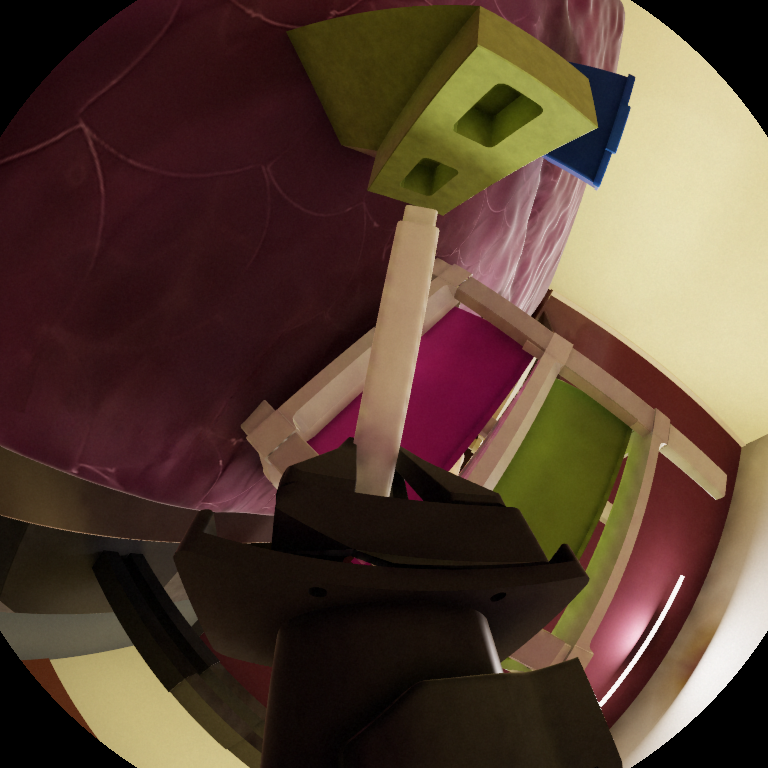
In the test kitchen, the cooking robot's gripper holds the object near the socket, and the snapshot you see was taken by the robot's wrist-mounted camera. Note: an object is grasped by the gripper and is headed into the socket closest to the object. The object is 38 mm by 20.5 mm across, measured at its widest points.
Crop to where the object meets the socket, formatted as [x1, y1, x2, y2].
[210, 100, 600, 490]
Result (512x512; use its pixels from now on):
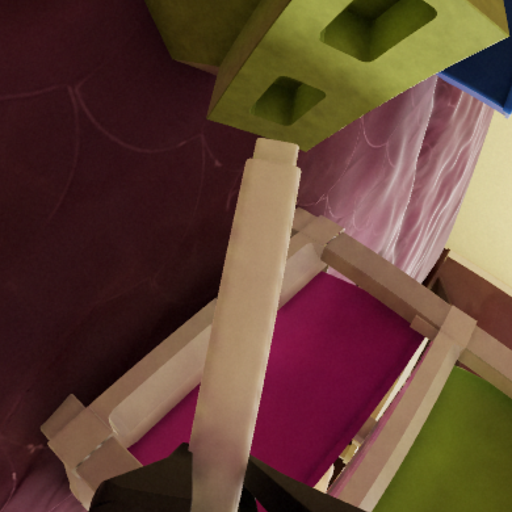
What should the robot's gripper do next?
Tilt the object's back end 6.1° further from the camera, pivoting on its leading end. Roll it 21.2° clockwise, as seen from its back end. Shift the object 3.2 mm further from the camera. Then guide it straight in.
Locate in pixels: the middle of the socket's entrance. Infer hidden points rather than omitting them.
(285, 103)
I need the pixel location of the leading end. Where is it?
(275, 162)
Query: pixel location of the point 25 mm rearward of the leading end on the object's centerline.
(265, 215)
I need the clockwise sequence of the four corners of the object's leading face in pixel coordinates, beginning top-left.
(256, 137), (299, 144), (290, 183), (254, 177)
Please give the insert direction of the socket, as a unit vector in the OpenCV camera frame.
[0.18, -0.98, -0.10]
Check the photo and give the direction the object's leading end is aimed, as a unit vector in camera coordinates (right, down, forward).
[0.19, -0.98, 0.00]
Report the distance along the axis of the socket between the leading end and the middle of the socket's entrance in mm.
32.2 mm
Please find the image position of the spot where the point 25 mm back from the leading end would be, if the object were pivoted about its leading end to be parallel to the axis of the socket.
(265, 217)
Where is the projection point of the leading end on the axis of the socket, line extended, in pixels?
(273, 164)
